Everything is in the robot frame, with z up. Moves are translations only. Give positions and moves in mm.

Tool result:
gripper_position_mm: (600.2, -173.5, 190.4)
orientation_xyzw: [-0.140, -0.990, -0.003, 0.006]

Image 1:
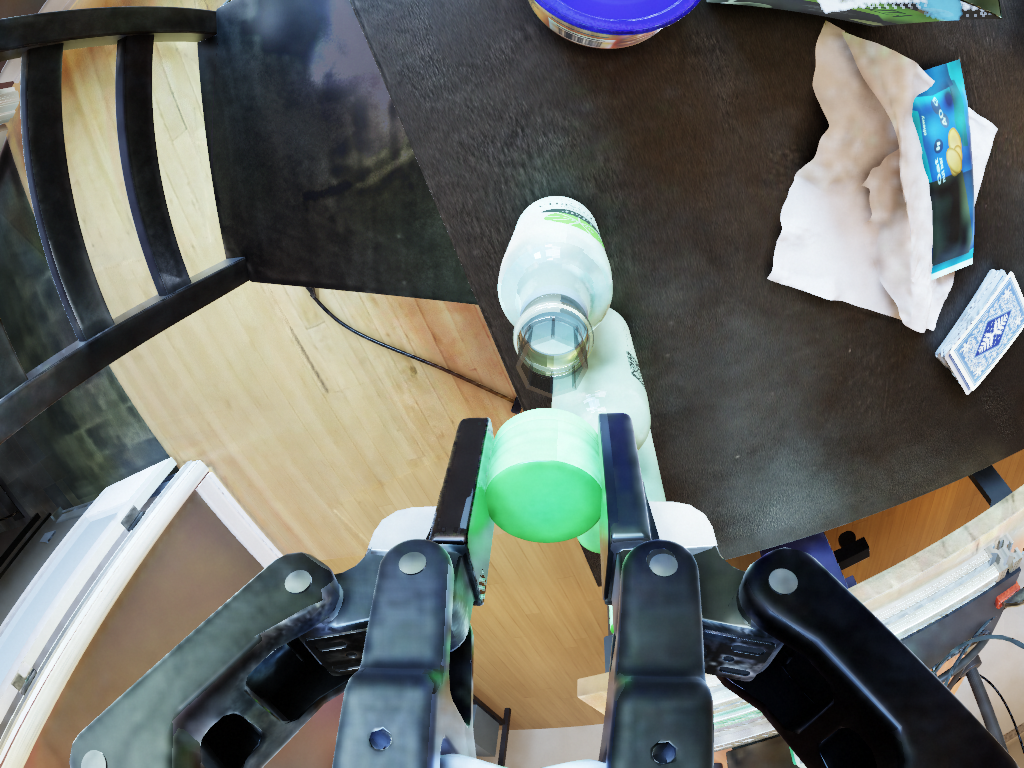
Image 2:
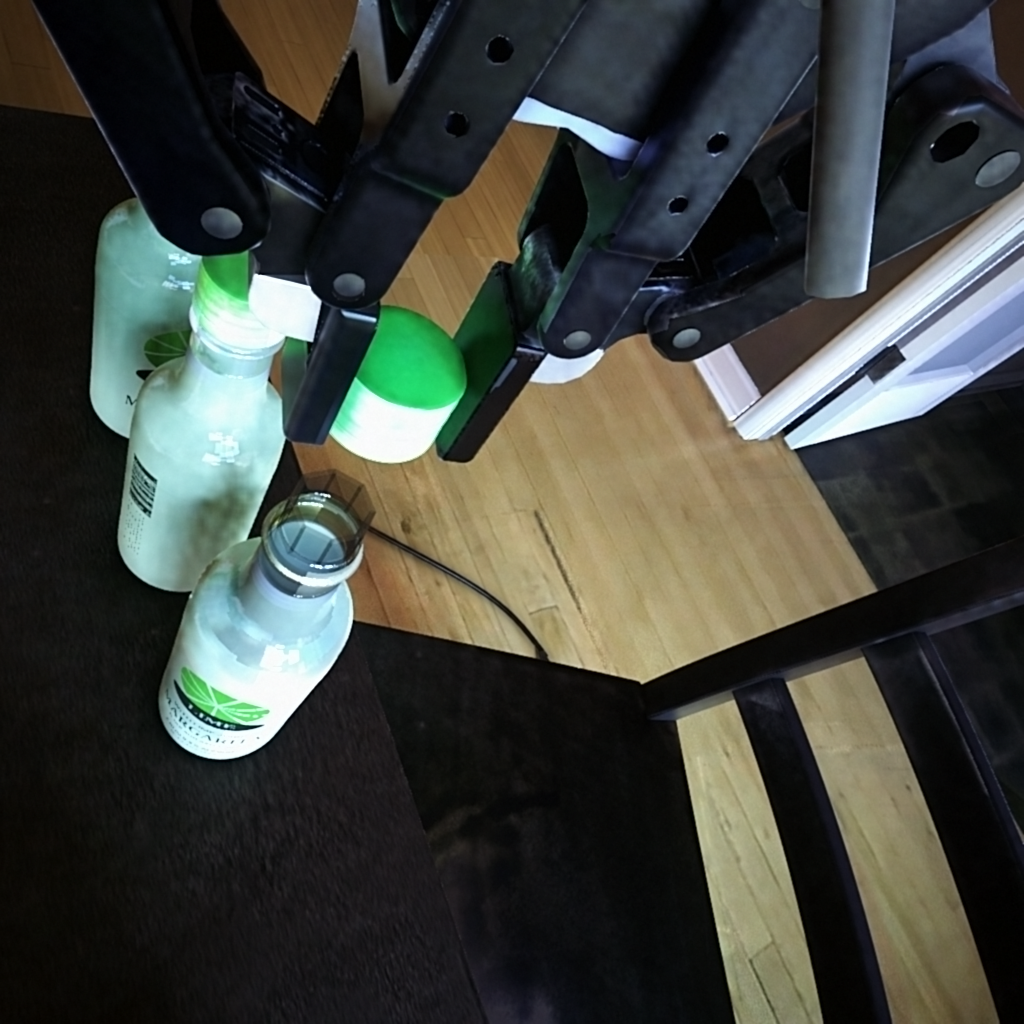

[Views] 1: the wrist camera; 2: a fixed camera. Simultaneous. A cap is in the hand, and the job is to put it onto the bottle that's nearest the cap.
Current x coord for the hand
600.2
